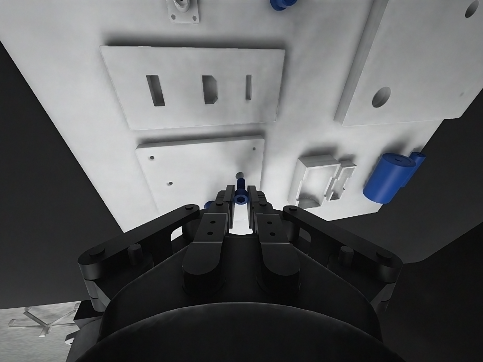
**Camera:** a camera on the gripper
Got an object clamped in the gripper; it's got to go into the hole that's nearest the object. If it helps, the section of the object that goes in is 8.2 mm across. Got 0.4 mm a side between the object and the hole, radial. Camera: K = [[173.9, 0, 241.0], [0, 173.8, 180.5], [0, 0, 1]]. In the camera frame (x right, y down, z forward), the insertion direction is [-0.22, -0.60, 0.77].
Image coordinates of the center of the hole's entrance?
(239, 175)

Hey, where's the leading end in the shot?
(241, 180)

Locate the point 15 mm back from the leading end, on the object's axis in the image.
(241, 190)

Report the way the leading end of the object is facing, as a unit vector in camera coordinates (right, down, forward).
[0.00, -0.60, 0.80]

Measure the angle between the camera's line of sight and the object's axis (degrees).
37

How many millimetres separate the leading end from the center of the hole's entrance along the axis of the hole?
5 mm

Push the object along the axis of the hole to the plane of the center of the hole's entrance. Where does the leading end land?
(240, 177)

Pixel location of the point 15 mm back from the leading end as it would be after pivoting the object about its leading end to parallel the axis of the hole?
(244, 190)

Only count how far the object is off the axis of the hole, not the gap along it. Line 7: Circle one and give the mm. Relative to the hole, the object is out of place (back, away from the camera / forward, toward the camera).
Back, away from the camera, 3 mm

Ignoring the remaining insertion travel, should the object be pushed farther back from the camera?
No.

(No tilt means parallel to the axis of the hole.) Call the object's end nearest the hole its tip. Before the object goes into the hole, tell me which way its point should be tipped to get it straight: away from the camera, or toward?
Toward

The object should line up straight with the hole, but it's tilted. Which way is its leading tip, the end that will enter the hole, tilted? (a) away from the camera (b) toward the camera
a

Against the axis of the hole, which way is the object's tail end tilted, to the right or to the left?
left
